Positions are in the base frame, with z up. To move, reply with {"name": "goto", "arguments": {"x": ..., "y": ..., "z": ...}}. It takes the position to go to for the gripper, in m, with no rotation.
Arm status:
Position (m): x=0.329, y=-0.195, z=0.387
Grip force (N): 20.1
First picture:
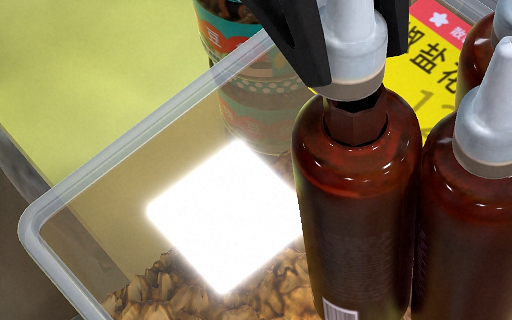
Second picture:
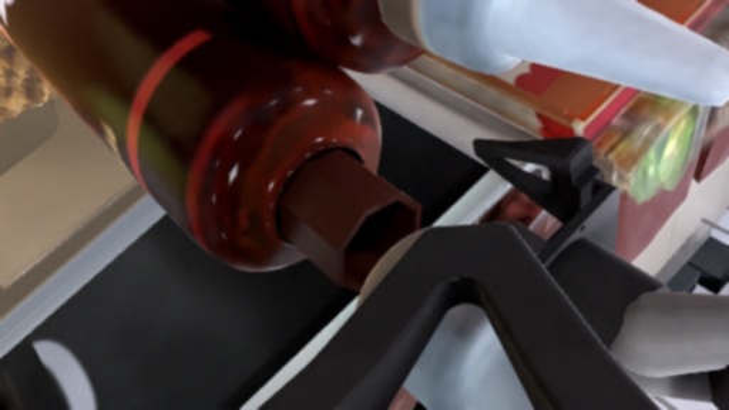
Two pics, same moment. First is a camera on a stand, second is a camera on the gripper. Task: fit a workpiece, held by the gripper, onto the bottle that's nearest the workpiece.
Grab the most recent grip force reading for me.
20.1 N

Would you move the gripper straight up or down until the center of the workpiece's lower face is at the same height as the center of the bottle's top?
{"name": "goto", "arguments": {"x": 0.329, "y": -0.195, "z": 0.376}}
